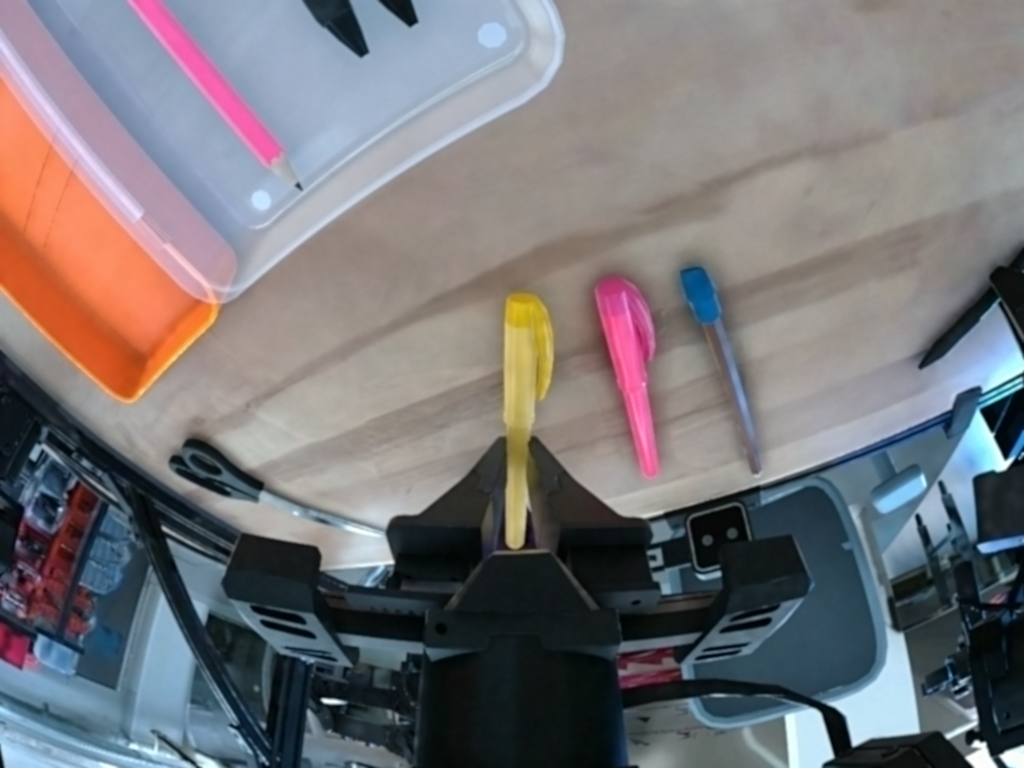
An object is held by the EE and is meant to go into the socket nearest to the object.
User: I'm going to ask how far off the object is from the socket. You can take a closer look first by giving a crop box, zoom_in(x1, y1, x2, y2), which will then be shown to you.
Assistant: zoom_in(480, 480, 580, 580)
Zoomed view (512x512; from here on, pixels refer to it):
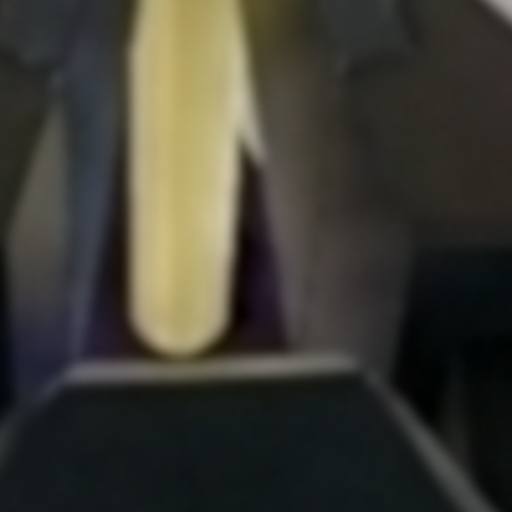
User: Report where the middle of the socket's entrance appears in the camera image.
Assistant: [205, 276]
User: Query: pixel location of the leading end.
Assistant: [179, 322]
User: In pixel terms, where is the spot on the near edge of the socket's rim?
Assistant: [198, 336]
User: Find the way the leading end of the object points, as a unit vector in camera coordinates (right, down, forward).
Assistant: [-0.02, 0.84, 0.54]
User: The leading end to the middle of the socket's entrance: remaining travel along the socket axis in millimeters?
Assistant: 1 mm
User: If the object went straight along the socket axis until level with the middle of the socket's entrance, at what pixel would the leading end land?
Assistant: [178, 327]
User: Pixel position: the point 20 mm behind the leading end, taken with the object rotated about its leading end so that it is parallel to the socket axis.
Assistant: [187, 246]
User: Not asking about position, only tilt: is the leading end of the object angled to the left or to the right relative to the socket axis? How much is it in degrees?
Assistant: 3° right
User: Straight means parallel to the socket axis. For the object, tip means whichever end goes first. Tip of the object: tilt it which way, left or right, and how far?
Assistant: 3° to the left
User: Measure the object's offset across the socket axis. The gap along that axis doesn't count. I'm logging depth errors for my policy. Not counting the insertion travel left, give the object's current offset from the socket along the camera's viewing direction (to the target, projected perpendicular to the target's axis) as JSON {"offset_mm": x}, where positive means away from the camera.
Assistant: {"offset_mm": -6}
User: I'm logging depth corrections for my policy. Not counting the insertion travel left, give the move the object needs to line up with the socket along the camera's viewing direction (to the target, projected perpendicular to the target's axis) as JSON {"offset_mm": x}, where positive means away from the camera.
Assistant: {"offset_mm": 6}
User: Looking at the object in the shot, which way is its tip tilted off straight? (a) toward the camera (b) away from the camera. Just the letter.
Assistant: a
